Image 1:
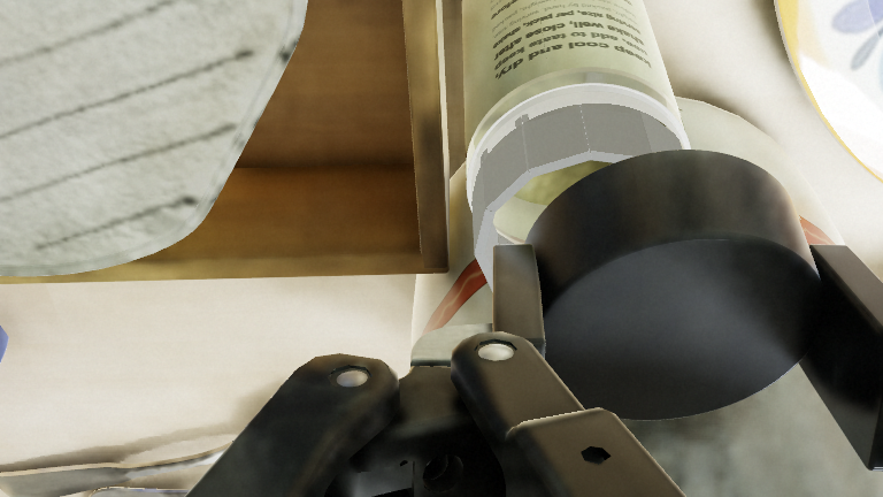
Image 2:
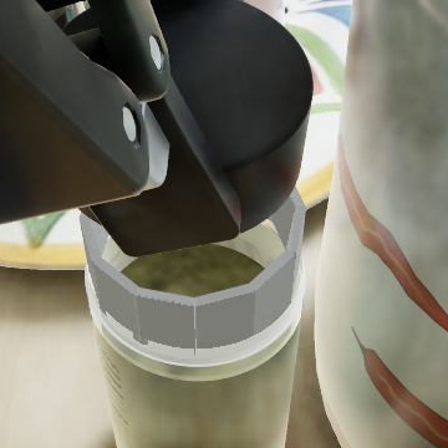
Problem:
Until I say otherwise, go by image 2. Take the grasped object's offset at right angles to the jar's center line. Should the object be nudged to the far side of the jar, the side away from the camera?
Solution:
No
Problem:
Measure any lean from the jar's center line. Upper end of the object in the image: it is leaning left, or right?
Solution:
right
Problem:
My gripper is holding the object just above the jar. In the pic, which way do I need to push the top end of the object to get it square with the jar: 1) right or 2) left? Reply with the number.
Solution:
2
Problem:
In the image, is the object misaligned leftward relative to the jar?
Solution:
Yes
